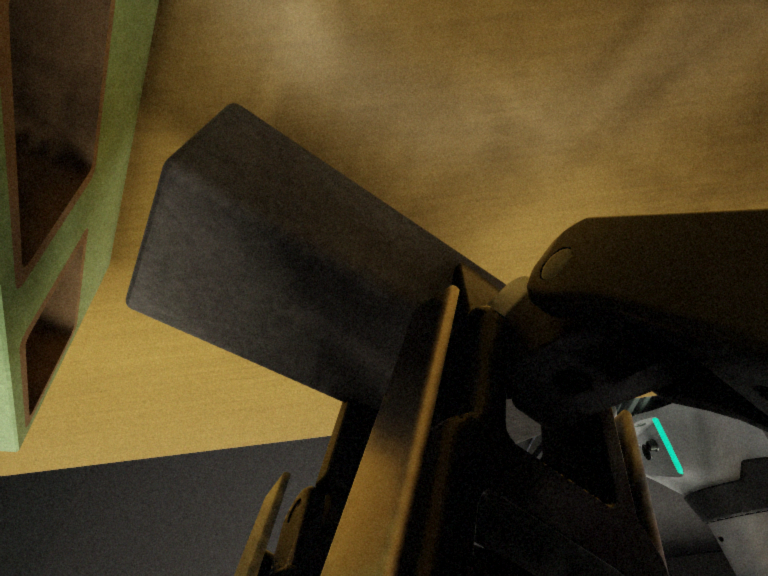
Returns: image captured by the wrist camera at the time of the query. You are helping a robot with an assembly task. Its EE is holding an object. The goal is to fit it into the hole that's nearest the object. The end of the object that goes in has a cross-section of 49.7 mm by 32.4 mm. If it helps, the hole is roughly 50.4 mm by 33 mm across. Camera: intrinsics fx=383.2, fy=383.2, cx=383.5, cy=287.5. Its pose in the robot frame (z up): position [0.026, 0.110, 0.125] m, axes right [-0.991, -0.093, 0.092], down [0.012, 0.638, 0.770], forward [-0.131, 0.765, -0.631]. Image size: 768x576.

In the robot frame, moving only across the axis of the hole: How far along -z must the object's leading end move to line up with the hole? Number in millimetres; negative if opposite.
-9
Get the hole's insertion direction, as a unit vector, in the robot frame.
[0.88, -0.48, 0.00]
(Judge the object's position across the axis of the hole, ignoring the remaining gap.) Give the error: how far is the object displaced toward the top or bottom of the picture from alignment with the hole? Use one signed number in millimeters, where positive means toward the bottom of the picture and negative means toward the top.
+10 mm
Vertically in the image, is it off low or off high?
Low
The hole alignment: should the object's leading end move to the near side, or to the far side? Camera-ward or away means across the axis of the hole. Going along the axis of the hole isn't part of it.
Near side
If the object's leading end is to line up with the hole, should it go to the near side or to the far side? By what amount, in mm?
Near side, 20 mm
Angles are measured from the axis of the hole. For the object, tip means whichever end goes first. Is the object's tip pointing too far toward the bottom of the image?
No
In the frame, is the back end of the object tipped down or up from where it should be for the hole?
down
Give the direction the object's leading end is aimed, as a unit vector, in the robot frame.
[0.85, -0.48, -0.22]
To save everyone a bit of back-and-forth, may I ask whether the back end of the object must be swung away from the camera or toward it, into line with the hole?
Away
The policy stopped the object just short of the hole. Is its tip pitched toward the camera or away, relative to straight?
Its tip is pitched away from the camera.
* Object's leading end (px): (173, 206)
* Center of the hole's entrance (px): (66, 113)
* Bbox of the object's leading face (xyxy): [119, 96, 231, 307]
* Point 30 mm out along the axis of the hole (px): (244, 187)
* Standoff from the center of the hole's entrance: 18 mm
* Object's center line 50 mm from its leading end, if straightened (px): (354, 271)
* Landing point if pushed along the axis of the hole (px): (80, 172)
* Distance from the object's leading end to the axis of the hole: 22 mm
